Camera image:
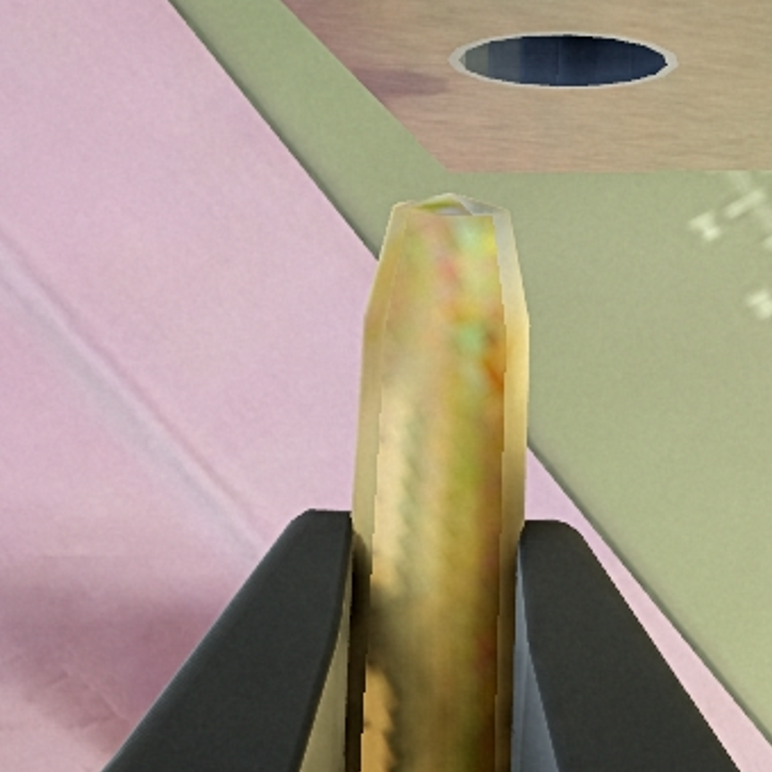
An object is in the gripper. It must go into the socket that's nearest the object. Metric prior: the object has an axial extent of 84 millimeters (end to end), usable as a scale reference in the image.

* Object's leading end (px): (451, 192)
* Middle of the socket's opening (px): (563, 61)
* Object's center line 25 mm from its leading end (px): (431, 666)
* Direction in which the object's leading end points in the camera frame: [0.04, -1.00, -0.08]
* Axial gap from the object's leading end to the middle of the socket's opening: 6 mm
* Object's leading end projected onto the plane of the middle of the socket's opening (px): (454, 81)

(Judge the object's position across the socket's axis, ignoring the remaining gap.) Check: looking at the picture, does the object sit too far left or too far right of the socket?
Too far left

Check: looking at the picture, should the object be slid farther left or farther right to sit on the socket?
Farther right

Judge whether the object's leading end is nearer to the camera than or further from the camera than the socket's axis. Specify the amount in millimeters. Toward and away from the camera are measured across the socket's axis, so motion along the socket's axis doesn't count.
Further, 5 mm

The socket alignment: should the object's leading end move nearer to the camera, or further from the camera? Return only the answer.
Nearer

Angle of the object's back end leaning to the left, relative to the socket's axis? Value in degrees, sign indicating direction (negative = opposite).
1

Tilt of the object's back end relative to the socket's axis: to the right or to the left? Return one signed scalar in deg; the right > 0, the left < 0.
-1

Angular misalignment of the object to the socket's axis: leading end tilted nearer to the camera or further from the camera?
Nearer

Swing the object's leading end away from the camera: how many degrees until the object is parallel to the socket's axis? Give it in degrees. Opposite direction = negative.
17
